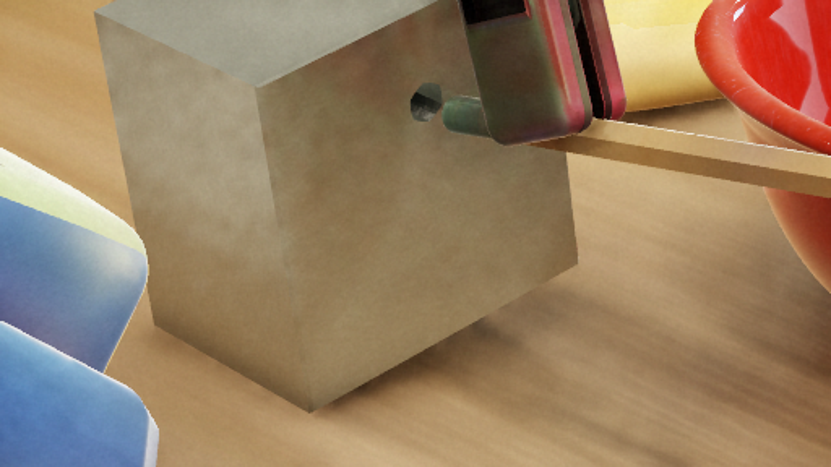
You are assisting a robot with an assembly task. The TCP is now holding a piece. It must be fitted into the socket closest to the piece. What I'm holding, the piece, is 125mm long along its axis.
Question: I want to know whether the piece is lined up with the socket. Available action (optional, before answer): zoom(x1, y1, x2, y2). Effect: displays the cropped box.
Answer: zoom(330, 0, 500, 170)
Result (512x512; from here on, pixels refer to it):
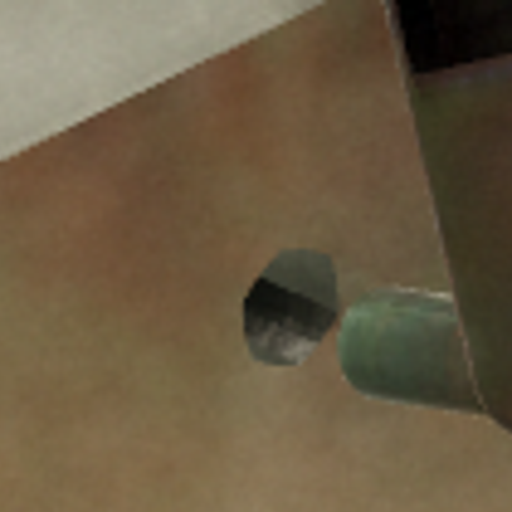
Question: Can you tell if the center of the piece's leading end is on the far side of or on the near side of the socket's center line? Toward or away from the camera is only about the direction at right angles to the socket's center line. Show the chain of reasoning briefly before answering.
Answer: Leading end at x=373, y=341, socket at x=291, y=307
Gap along the axis ≈ 11.6 mm
Pushed straight in, it lands at x=249, y=285
Its miss has a component of 46.9 px to the near side
Scale that way ≈ 11.84 px/mm
Offset = 46.9 / 11.84 = 4.0 mm
So: near side
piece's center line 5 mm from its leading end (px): x=429, y=350
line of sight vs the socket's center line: 45 degrees
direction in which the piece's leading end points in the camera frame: [-0.65, -0.14, 0.75]
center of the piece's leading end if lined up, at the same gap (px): x=415, y=363
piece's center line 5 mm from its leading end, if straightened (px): x=428, y=365
